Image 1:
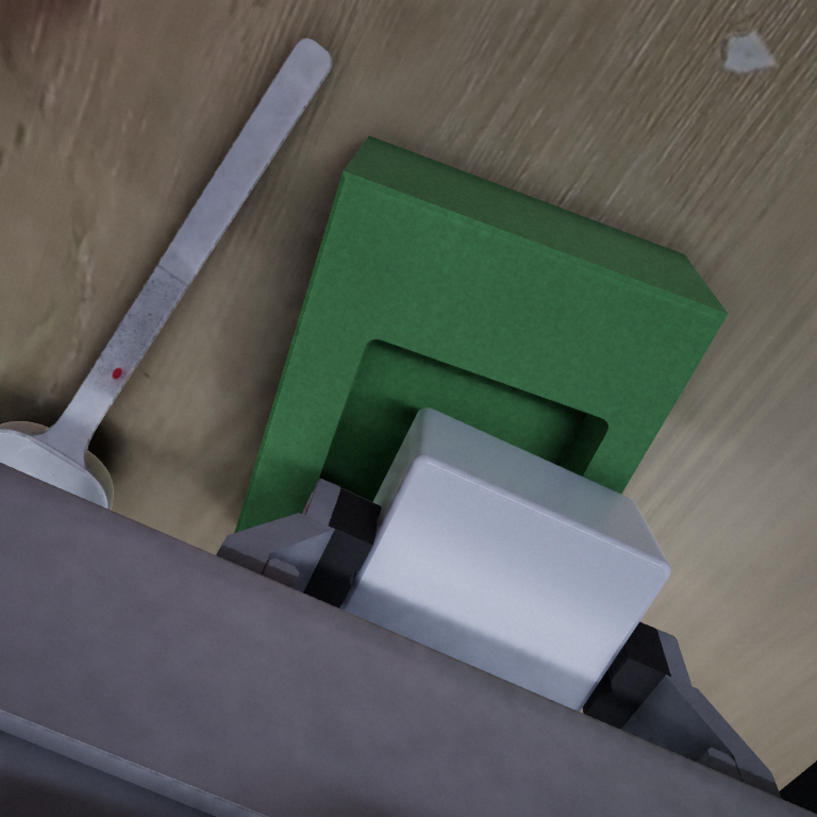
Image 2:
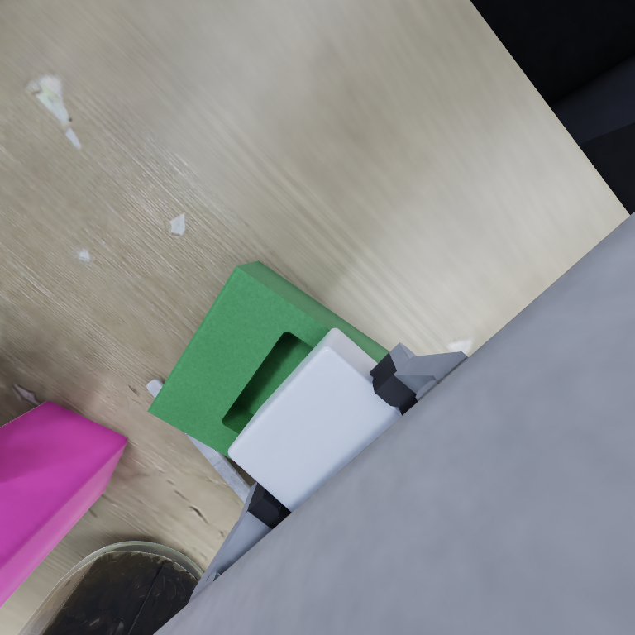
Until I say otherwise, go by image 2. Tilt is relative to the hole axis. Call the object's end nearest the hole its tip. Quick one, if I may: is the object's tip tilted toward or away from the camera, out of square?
Away
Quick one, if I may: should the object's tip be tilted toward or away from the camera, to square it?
Toward
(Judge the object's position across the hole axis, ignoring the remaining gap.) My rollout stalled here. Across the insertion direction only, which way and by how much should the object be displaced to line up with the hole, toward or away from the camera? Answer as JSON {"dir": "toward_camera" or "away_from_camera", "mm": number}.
{"dir": "away_from_camera", "mm": 3.6}
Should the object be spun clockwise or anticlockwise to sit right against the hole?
anticlockwise
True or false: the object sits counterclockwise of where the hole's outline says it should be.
False.
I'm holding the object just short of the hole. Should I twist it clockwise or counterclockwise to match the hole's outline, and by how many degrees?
Counterclockwise, 5 degrees.
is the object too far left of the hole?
no
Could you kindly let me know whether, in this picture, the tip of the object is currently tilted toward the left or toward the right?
The tip is tilted toward the right.
